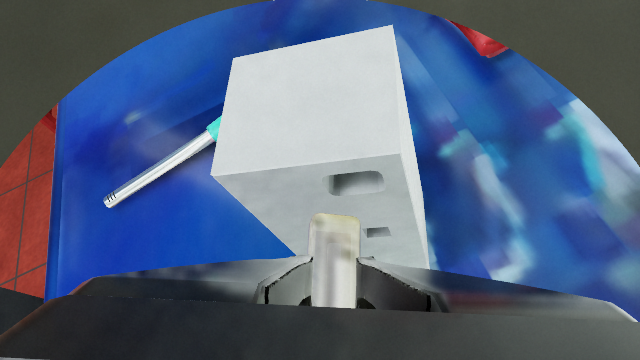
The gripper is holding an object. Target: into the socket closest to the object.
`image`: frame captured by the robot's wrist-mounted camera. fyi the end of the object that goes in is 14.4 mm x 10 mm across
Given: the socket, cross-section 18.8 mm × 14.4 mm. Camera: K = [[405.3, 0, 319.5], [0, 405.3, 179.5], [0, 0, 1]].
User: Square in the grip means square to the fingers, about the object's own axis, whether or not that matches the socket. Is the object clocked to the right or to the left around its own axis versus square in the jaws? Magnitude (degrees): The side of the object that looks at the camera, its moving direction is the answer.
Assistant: 9 degrees right

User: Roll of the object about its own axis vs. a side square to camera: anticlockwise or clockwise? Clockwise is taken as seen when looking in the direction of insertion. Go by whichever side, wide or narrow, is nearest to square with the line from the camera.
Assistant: Clockwise

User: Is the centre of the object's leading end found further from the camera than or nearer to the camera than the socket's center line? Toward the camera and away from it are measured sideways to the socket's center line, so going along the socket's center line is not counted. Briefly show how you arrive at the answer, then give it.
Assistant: Leading end at [334, 217], socket at [354, 184]
Gap along the axis ≈ 12.4 mm
Pushed straight in, it lands at [335, 180]
Its miss has a component of 3.0 px nearer to the camera
Scale that way ≈ 1.53 px/mm
Offset = 3.0 / 1.53 = 2.0 mm
Final answer: Nearer

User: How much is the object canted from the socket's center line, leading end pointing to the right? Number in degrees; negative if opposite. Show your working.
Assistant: Leading end at [334, 217]
20 mm back along its center line: [332, 286]
If it were straight, that would be at [332, 285]
The difference has a component of 0.7 px to the left
At about 3.66 px/mm, that's 0.7 / 3.66 = 0.2 mm
Its rear end leans asin(0.2 / 20) = 1° that way, so its leading end points to the right
Final answer: +1

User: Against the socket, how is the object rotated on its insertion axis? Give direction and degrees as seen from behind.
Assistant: Clockwise 26°

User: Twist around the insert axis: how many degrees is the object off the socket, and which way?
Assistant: 26°, clockwise

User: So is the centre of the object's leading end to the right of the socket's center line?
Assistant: No

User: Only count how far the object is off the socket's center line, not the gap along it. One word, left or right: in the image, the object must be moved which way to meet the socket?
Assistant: right
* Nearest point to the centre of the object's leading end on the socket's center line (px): [354, 220]
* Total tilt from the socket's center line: 4 degrees
